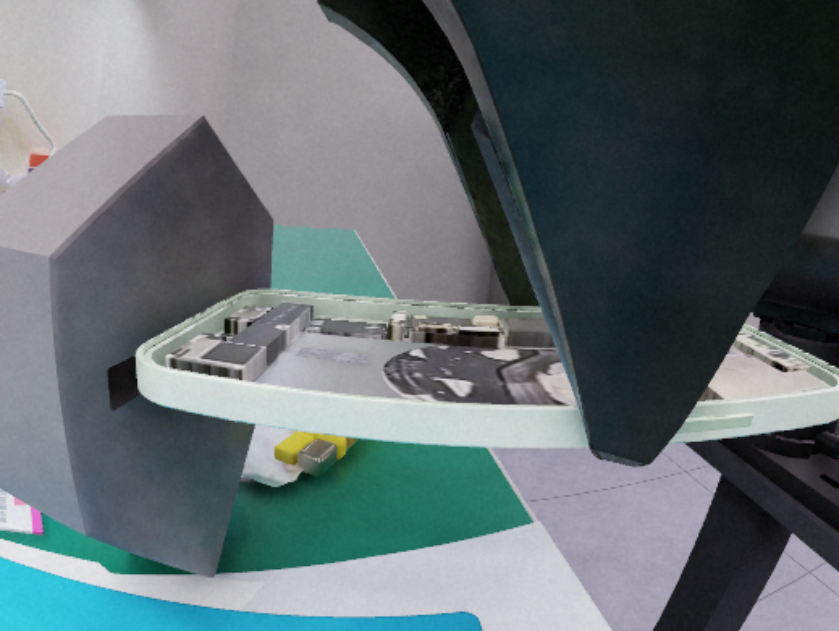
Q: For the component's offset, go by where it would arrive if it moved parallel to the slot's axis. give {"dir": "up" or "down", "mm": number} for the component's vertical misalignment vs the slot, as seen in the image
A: {"dir": "up", "mm": 3.4}

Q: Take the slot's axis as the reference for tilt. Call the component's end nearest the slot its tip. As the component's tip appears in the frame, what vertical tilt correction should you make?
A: Tip tilted up

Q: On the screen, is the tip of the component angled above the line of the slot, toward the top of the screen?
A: No

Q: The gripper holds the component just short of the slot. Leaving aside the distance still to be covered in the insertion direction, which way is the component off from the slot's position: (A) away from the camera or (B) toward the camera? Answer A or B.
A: B

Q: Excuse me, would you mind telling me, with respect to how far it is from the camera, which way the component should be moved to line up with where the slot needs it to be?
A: Farther from the camera

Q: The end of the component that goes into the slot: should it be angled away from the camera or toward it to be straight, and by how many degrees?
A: Away from the camera, 4°

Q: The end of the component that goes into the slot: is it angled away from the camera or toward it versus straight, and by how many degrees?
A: Toward the camera, 4°

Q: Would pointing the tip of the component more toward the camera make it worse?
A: Yes
